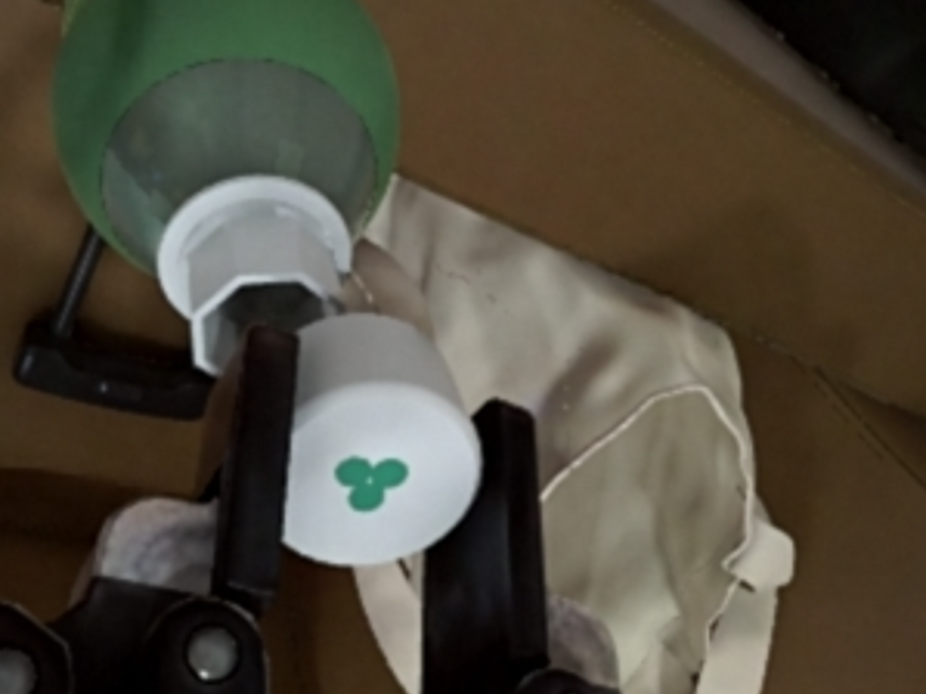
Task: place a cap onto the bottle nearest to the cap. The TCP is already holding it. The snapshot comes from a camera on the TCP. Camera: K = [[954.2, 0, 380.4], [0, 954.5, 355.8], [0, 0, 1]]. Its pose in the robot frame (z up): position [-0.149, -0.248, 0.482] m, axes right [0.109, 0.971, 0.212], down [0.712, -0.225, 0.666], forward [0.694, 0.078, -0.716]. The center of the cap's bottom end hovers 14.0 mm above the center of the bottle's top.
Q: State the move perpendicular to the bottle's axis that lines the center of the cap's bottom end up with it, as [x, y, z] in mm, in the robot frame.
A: [-4.2, -9.7, 0.0]

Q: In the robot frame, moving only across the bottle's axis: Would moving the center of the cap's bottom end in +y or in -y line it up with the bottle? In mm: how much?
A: -y, 9.7 mm

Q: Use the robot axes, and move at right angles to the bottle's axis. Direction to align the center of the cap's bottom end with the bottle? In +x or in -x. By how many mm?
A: -x, 4.2 mm

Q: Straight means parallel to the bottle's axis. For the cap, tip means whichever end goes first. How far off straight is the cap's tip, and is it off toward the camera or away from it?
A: 11°, away from the camera

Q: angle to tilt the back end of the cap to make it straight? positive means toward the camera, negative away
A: -11°
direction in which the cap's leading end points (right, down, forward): [-0.16, -0.52, 0.84]

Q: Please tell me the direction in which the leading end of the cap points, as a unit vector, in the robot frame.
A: [0.19, 0.03, -0.98]
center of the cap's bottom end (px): [352, 403]
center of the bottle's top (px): [269, 334]
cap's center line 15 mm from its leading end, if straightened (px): [373, 481]

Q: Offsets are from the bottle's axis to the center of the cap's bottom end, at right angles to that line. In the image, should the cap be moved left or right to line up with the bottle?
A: Left

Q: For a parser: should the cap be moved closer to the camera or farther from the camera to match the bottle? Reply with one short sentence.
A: It should be moved closer to the camera.

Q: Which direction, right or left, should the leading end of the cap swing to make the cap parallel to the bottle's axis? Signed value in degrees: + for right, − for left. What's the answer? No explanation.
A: -1
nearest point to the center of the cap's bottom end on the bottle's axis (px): [282, 399]
